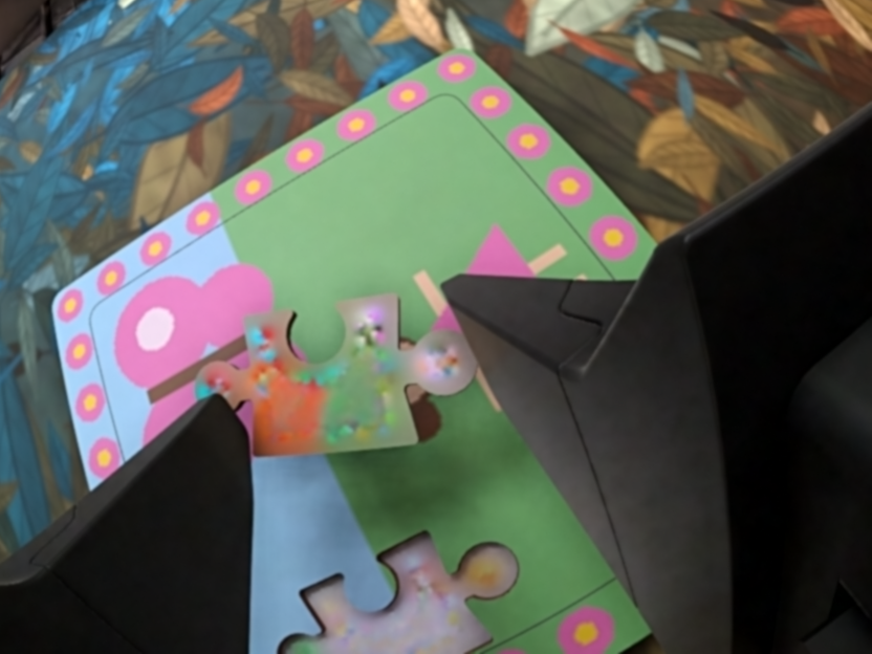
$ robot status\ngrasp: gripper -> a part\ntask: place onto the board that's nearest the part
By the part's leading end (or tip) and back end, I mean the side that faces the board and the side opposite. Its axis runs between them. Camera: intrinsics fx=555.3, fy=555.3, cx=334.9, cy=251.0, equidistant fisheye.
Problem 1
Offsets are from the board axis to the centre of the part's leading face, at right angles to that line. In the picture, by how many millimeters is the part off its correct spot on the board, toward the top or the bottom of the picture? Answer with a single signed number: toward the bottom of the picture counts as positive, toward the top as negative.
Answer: +1.0 mm

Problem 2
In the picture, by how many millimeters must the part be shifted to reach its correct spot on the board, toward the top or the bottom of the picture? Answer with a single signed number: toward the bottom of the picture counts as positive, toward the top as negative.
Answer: -1.0 mm

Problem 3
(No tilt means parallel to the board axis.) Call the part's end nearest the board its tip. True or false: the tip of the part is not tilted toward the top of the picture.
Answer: False
